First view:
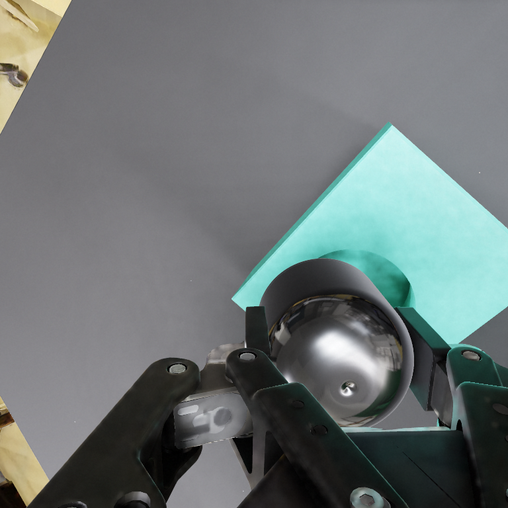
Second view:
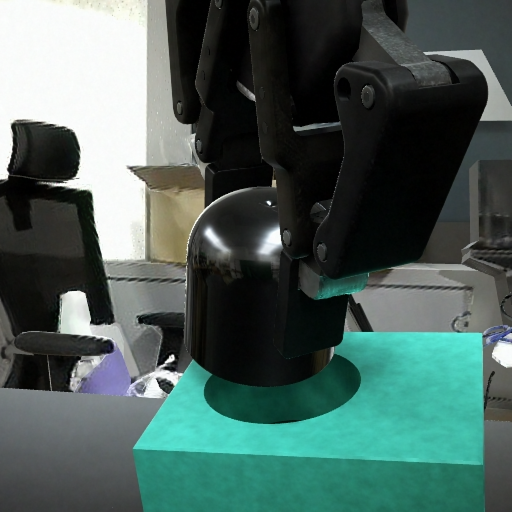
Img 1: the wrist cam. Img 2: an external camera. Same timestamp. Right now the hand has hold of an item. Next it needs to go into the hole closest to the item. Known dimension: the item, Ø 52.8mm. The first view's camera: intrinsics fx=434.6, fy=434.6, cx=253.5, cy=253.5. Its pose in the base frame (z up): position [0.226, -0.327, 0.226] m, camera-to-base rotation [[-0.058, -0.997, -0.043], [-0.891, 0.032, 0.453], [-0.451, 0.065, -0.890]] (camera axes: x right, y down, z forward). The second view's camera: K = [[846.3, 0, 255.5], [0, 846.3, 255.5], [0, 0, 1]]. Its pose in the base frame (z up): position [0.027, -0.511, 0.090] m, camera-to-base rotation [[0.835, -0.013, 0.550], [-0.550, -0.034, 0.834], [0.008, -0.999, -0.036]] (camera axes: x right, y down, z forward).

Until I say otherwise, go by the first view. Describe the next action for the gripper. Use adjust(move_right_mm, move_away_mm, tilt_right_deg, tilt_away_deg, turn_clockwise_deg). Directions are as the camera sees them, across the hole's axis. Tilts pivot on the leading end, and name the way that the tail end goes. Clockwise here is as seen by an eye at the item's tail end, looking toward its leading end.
adjust(12.6, -2.0, -15, 5, 0)
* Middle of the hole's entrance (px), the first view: (351, 306)
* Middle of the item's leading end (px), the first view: (319, 317)
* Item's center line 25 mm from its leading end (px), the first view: (331, 345)
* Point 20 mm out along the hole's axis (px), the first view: (349, 328)
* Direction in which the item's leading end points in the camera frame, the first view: [-0.02, -0.27, 0.96]
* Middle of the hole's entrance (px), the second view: (281, 382)
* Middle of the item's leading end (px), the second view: (259, 337)
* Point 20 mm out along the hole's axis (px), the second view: (276, 329)
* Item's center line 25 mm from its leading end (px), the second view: (264, 277)
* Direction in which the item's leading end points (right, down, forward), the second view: [-0.06, 0.85, 0.53]
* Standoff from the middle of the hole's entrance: 12.6 mm
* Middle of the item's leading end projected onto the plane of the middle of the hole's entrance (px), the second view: (263, 369)
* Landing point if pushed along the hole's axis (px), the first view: (322, 305)
